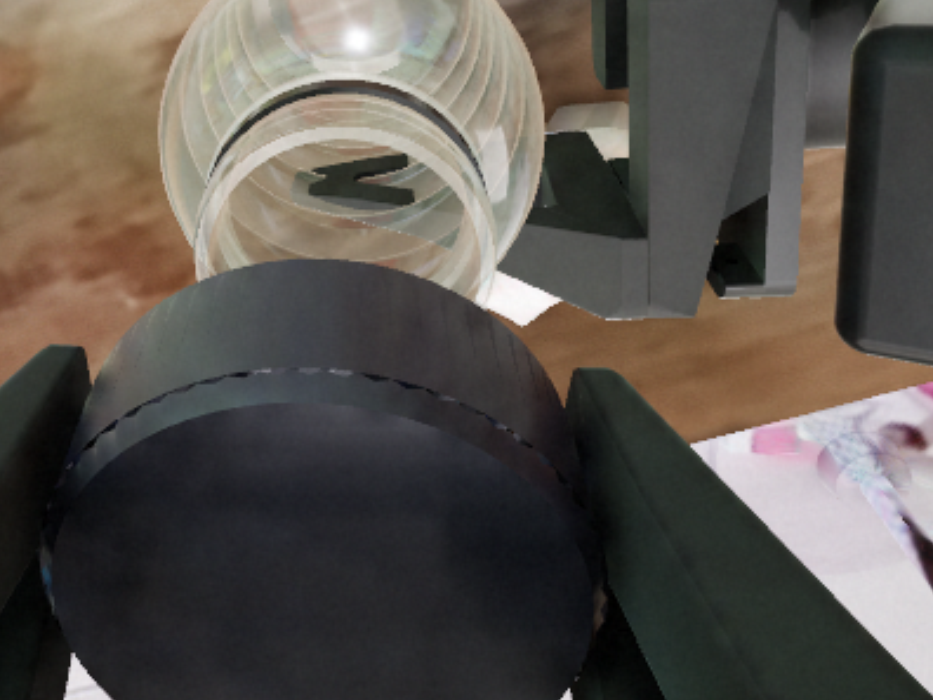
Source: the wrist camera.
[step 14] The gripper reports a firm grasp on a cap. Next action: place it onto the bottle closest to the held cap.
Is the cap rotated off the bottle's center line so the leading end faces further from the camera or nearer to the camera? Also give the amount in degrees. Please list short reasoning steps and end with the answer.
Leading end at x=322, y=464
10 mm back along its center line: x=317, y=567
If it were straight, that would be at x=317, y=555
The difference has a component of 12.2 px further from the camera
At about 11.42 px/mm, that's 12.2 / 11.42 = 1.1 mm
Its tail end leans asin(1.1 / 10) = 6° that way, so its leading end points nearer to the camera
=> nearer, 6°
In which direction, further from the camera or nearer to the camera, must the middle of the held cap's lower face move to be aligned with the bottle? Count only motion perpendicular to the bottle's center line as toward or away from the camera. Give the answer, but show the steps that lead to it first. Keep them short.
Leading end at x=322, y=464, bottle at x=342, y=268
Gap along the axis ≈ 42.8 mm
Pushed straight on, it lands at x=333, y=240
Its miss has a component of 27.8 px nearer to the camera
Scale that way ≈ 7.47 px/mm
Offset = 27.8 / 7.47 = 3.7 mm
=> further
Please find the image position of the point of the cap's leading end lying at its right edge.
x=571, y=482
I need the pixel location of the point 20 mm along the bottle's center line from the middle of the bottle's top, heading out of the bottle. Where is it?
x=340, y=355
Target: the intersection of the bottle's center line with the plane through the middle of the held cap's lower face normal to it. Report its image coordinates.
x=335, y=504
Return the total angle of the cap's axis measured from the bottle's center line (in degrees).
6°
